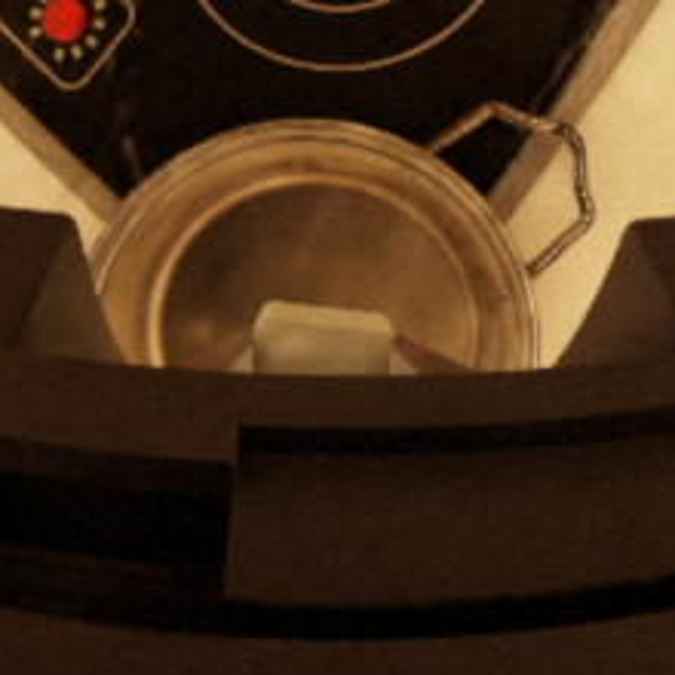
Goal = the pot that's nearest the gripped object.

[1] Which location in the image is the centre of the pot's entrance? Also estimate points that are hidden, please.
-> (295, 354)
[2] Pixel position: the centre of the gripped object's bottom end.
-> (319, 365)
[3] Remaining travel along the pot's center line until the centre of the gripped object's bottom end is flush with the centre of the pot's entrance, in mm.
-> Can't tell exactly when looking along the axis: roughly 0 to 17 mm. A side view would help.
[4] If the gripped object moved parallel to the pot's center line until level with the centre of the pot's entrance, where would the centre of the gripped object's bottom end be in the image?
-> (327, 353)
